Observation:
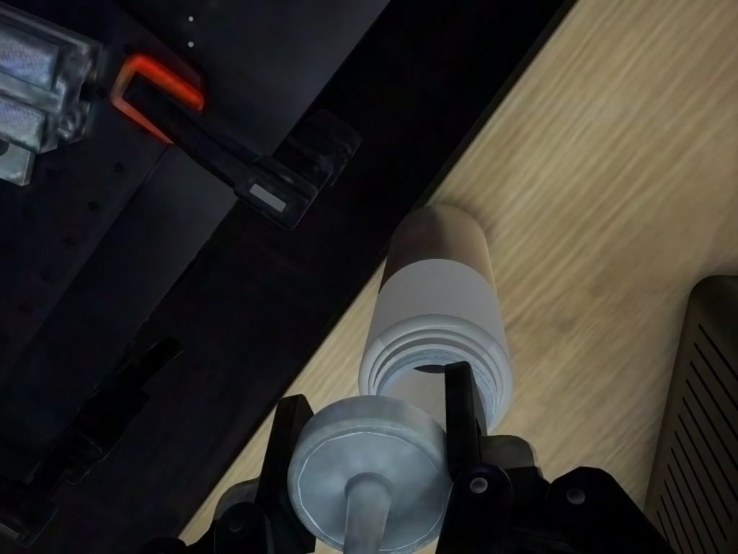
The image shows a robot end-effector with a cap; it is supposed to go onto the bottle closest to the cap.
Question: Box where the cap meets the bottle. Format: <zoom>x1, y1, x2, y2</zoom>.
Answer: <zoom>150, 144, 560, 554</zoom>
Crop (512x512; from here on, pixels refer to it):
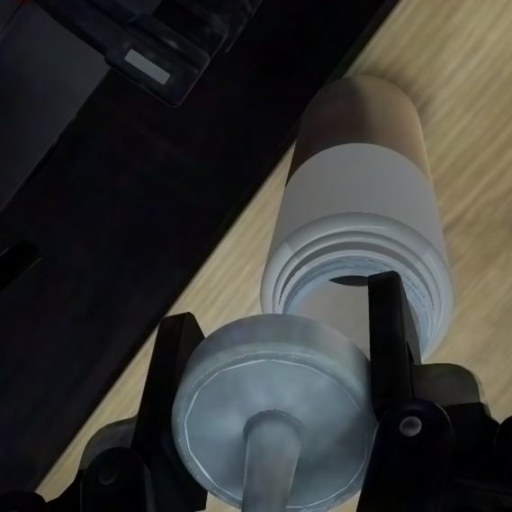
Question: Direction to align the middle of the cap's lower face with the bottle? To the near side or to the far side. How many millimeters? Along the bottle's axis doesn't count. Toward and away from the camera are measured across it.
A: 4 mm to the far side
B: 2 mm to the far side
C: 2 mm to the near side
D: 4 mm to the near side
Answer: A
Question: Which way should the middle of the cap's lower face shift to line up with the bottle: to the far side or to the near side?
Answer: Far side
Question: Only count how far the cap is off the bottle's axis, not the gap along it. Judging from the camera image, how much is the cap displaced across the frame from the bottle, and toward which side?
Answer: 14 mm toward the left
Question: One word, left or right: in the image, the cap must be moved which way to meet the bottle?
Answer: right
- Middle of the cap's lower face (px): (281, 400)
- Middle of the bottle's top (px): (355, 332)
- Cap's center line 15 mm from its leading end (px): (272, 453)
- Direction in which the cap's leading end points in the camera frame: [0.11, -0.36, 0.93]
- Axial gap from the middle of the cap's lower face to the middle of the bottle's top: 34 mm
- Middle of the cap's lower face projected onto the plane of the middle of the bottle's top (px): (295, 310)
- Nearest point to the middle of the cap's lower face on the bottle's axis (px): (352, 427)
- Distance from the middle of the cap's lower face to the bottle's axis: 15 mm
